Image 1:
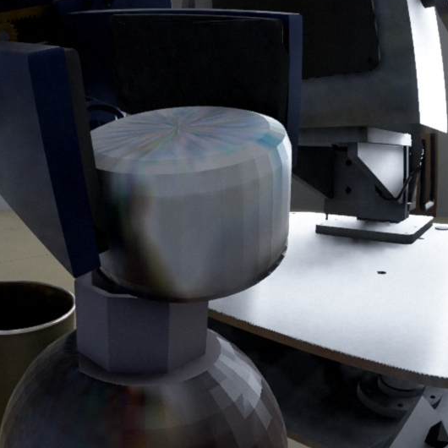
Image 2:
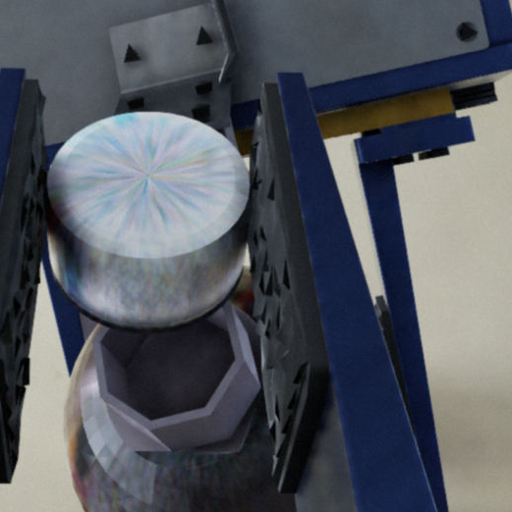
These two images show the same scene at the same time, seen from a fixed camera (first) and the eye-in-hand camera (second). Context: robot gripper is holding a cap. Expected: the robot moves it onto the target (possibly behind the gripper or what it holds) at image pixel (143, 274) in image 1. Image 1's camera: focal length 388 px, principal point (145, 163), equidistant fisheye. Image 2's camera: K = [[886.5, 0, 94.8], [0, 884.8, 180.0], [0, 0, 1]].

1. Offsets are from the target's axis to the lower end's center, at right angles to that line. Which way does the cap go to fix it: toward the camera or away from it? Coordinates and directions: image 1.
Away from the camera, 11 mm.
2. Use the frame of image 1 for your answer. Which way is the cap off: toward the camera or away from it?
Toward the camera, 11 mm.
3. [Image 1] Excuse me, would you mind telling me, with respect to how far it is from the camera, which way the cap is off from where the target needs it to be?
Too near the camera
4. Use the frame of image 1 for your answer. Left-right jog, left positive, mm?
8 mm
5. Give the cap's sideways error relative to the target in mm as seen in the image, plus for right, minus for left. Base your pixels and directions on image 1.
+8 mm
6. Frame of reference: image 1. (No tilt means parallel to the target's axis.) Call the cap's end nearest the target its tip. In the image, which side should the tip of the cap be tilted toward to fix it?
Left
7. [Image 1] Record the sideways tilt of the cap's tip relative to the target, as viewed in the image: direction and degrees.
Right, 5.4°
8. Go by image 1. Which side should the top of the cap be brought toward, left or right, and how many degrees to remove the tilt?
Right, 5.4°
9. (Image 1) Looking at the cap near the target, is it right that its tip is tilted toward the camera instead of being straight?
No
